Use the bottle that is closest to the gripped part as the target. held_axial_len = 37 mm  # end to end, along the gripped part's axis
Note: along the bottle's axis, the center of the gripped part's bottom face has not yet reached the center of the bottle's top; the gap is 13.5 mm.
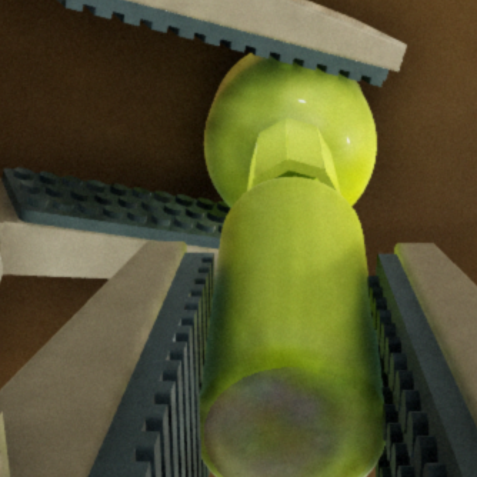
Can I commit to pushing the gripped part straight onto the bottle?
No. Swing the gripped part's rear end 12 degrees up in the image, pivoting on its leading end. Then push it straight on.
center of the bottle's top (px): (293, 208)
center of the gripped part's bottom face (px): (292, 240)
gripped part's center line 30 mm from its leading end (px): (290, 392)
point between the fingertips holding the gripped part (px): (290, 344)
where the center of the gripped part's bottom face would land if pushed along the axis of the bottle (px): (290, 212)
